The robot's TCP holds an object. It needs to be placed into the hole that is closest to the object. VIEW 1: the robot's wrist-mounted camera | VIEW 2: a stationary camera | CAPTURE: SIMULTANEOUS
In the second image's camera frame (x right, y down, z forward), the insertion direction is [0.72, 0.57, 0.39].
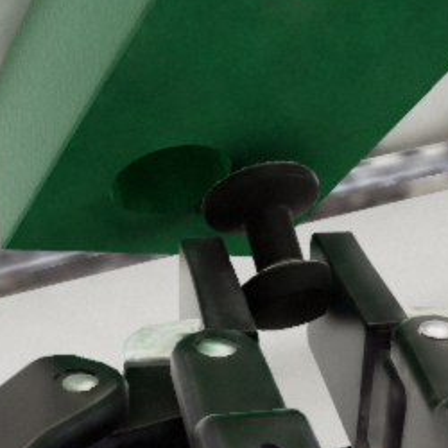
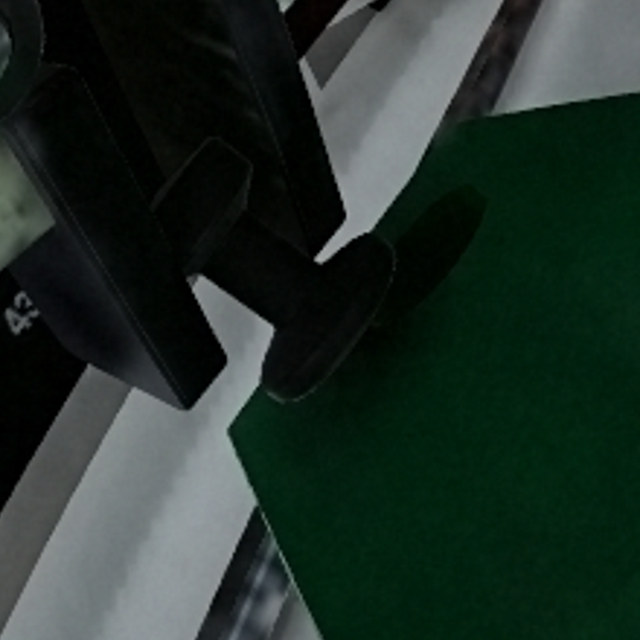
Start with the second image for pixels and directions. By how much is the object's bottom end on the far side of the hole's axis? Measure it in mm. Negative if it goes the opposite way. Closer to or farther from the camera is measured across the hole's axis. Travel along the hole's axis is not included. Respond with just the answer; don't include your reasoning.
-7

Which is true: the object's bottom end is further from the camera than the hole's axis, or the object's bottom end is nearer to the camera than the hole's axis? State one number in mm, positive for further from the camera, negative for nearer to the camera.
-7

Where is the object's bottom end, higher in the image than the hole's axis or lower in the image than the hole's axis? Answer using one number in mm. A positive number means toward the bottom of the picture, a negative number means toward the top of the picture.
12

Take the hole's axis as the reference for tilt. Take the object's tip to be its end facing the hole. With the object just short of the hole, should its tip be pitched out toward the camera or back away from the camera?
Back away from the camera

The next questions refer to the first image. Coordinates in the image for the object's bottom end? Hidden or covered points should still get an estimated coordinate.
(258, 191)

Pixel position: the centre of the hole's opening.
(171, 180)

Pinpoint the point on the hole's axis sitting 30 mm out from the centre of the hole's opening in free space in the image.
(215, 344)

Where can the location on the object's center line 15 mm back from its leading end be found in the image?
(282, 271)

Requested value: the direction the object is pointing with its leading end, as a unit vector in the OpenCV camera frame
[-0.18, -0.91, 0.37]

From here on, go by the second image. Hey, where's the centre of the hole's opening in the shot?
(422, 252)

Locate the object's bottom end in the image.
(338, 324)

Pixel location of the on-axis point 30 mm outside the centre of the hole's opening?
(214, 83)

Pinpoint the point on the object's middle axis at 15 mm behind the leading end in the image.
(220, 239)

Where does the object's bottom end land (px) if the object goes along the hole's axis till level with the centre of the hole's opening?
(373, 350)

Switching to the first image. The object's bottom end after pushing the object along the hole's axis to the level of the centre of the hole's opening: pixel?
(250, 166)

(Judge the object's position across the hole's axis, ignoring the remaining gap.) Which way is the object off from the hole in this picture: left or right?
right
